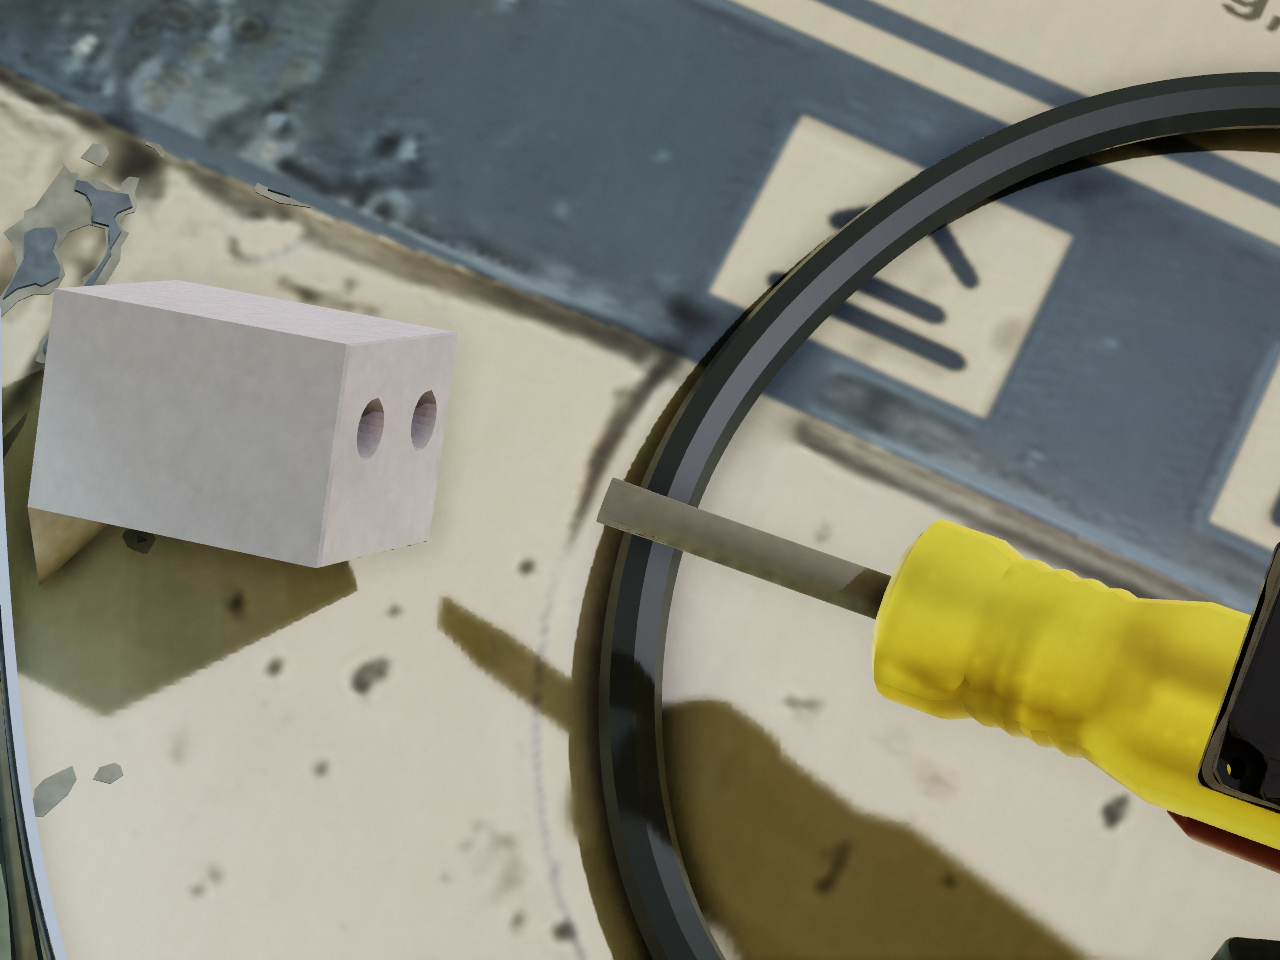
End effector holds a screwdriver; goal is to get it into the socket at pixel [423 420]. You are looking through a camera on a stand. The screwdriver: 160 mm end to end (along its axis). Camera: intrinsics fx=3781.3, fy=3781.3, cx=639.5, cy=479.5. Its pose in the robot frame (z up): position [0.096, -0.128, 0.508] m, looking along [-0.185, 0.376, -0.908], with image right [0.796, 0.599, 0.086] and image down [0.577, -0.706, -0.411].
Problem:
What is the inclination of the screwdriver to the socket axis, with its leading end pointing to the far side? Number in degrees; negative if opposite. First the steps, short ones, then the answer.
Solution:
If it were straight, the screwdriver would be seen about 70° from end-on
It's seen about 67° from end-on
Its back end leans 70 - 67 = 3° to the near side, so its leading end points to the far side
So: 3
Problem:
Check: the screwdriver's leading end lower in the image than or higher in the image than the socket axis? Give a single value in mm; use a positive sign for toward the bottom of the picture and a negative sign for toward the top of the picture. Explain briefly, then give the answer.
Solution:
Leading end at (604, 499), socket at (423, 420)
Gap along the axis ≈ 26.6 mm
Pushed straight in, it lands at (429, 464)
Its miss has a component of 41.6 px toward the bottom of the picture
Scale that way ≈ 7.17 px/mm
Offset = 41.6 / 7.17 = 5.8 mm
So: 5.8
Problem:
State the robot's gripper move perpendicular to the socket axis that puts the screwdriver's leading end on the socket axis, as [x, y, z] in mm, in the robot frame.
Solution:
[-3.0, 2.2, 6.7]
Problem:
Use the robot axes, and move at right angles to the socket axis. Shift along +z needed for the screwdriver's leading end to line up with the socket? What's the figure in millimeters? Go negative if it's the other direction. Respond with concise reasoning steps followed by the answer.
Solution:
Move toward the bottom of the picture ≈ -5.8 mm, along [0.41, -0.81, -0.42]
Move to the far side ≈ -5.0 mm, along [0.12, 0.50, -0.86]
z: -5.8 × -0.42 + -5.0 × -0.86 = 6.7 mm
So: 6.7
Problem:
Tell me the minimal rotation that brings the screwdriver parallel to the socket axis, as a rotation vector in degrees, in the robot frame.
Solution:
[-2, -1, 8]
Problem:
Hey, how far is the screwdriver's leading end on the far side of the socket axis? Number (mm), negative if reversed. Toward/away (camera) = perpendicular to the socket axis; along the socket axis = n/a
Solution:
5.0
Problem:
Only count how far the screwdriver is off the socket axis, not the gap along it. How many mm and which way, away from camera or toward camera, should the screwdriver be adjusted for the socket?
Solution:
5.0 mm toward the camera.
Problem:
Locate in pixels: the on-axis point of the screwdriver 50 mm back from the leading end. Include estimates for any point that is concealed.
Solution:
(931, 614)
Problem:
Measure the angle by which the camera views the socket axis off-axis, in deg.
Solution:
67 degrees
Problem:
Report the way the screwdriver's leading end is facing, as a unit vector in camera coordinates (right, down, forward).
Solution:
[-0.87, -0.30, 0.39]
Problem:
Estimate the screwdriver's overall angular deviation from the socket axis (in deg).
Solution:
8 degrees
